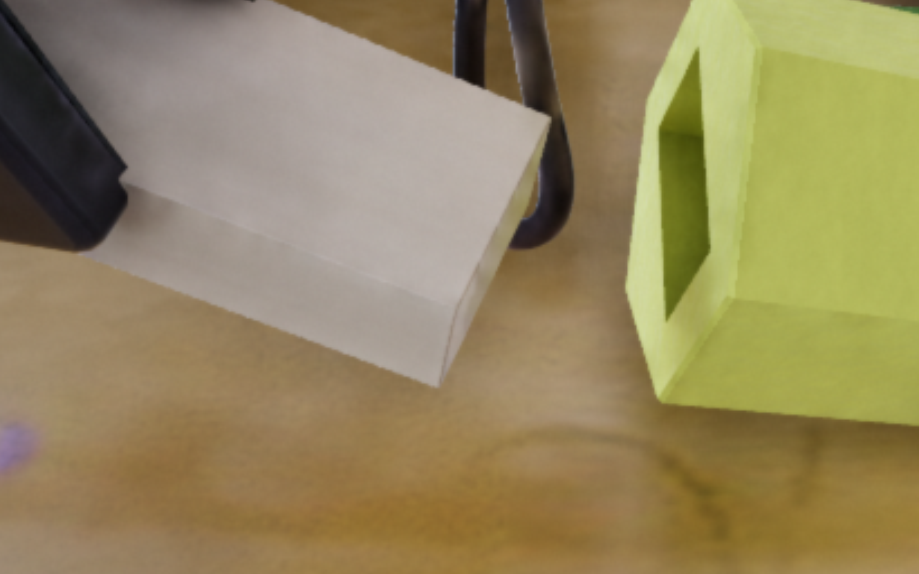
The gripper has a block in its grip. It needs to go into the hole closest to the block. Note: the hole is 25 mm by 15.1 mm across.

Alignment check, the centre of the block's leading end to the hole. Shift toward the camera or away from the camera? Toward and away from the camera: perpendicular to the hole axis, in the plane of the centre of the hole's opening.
Away
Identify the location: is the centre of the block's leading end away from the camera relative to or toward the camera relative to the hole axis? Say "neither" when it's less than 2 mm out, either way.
Toward
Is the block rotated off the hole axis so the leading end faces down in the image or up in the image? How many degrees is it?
Down, 14.3 deg
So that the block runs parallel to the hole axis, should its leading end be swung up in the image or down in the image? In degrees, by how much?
Up, 14.3 deg
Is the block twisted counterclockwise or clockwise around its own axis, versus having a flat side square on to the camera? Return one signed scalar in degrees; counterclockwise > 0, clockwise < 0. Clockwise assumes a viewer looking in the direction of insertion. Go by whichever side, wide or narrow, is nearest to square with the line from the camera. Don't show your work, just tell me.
+34.8
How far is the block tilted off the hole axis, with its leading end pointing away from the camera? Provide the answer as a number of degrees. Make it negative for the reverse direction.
-14.0
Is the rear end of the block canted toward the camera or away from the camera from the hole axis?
Away
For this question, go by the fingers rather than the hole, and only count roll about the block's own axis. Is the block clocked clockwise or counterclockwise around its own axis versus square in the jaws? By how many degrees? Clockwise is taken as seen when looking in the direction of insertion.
Counterclockwise, 3.5 deg
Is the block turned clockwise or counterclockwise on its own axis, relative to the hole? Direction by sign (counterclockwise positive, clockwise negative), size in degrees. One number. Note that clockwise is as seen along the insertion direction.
+2.7
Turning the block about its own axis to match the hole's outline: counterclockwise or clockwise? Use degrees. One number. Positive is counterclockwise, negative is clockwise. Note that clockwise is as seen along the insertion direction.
-2.7
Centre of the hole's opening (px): [681, 184]
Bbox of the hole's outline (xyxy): [657, 44, 710, 324]
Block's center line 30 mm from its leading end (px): [177, 125]
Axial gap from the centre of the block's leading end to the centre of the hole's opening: 18.6 mm
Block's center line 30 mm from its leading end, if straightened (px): [137, 205]
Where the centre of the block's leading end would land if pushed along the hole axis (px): [686, 275]
